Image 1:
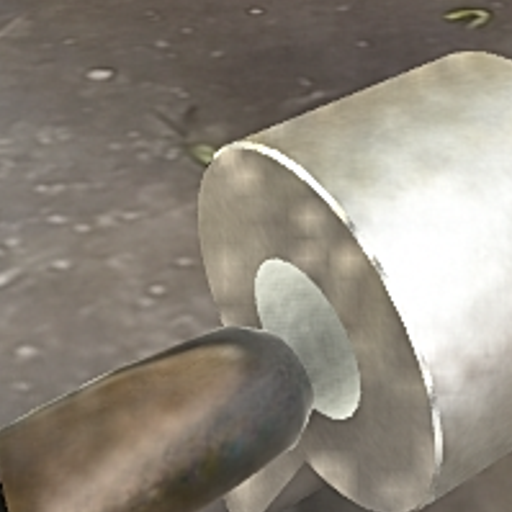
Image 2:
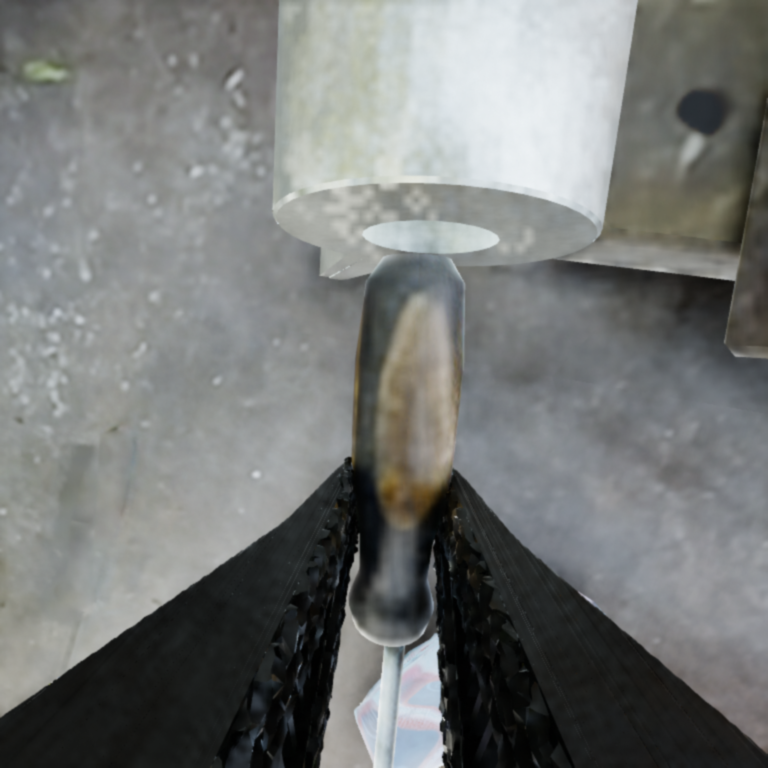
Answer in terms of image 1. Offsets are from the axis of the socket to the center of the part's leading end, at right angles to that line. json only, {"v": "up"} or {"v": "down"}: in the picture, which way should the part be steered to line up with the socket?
{"v": "up"}

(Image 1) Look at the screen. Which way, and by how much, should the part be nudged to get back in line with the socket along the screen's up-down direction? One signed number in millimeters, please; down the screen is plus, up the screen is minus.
-2.7 mm

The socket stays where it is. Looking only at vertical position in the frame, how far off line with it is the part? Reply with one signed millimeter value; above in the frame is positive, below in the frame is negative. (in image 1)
-2.7 mm

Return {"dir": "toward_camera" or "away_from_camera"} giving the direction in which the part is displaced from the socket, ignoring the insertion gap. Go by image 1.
{"dir": "away_from_camera"}
